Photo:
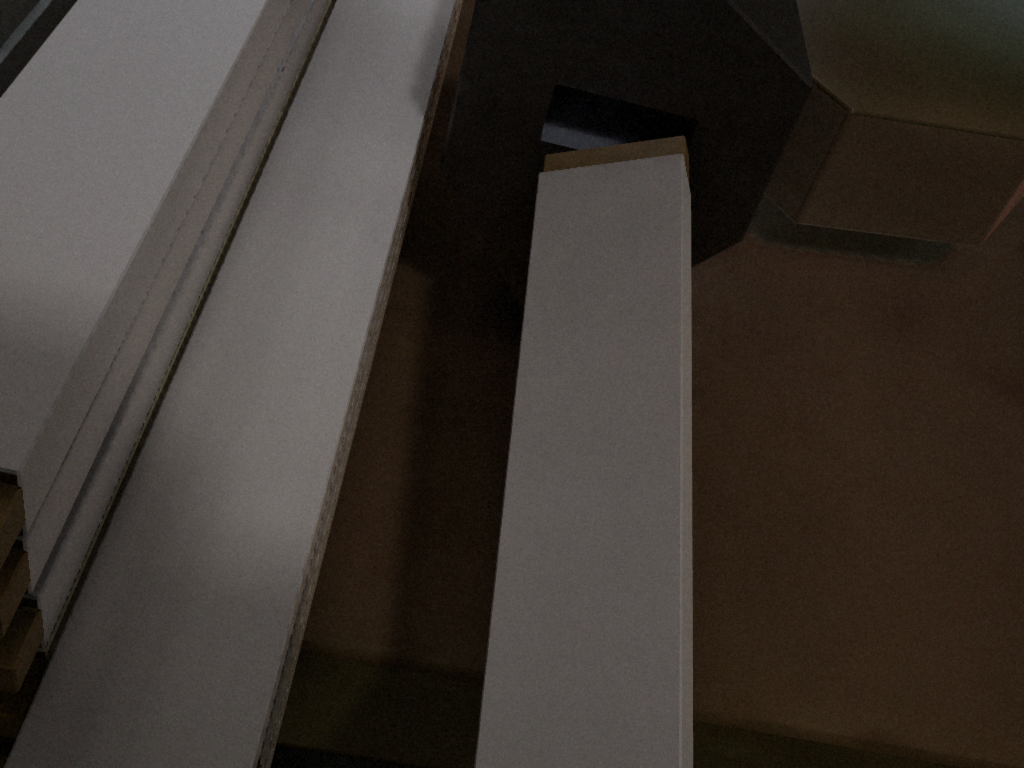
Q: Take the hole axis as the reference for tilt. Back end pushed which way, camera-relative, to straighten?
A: Toward the camera.
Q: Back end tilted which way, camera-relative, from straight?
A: Away from the camera.
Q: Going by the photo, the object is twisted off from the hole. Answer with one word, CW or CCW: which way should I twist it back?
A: CW
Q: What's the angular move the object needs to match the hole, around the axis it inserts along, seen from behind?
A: 27.0 degrees clockwise
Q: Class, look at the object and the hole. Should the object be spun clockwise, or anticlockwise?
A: clockwise
